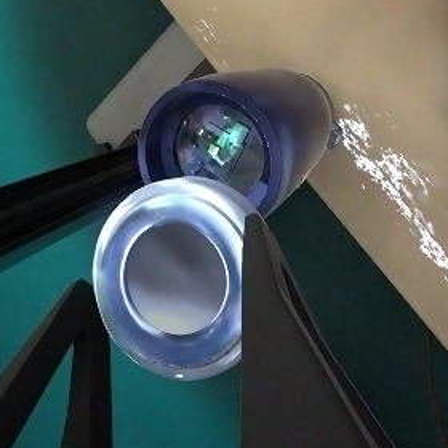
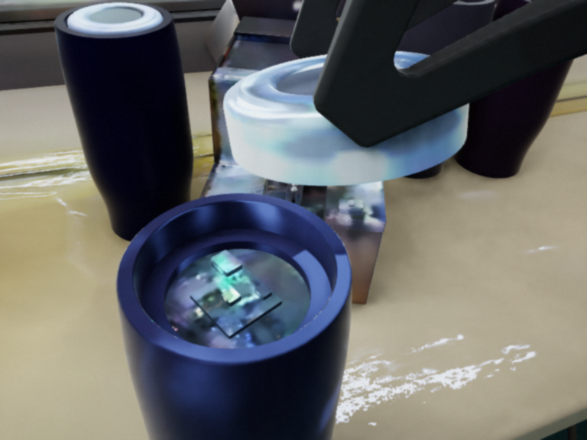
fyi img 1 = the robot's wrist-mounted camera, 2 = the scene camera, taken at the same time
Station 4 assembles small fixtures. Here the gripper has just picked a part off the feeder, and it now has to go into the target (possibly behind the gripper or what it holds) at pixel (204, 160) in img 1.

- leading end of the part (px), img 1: (191, 265)
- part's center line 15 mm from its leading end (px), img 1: (174, 278)
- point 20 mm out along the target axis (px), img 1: (182, 171)
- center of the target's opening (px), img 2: (237, 262)
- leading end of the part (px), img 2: (345, 134)
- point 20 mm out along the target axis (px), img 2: (234, 212)
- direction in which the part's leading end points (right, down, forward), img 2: [0.11, 0.86, 0.50]
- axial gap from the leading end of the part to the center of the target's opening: 43.3 mm
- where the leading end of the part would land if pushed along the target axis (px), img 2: (329, 252)
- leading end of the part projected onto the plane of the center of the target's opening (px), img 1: (237, 218)
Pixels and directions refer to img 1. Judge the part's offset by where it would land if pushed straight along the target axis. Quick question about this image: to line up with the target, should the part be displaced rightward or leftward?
It should be displaced leftward.
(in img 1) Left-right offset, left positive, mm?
-16.0 mm
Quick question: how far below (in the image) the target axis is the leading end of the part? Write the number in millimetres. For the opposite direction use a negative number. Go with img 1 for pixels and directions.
24.9
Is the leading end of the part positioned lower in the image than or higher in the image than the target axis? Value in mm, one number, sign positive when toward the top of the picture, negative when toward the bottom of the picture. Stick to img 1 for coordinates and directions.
-24.9
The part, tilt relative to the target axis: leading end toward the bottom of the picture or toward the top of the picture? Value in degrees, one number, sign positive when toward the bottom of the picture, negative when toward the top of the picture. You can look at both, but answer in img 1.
12
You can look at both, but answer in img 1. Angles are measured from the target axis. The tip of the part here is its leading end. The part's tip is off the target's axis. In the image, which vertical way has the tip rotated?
Down
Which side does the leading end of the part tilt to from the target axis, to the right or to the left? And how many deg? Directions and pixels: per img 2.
right, 9°
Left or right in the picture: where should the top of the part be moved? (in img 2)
Right
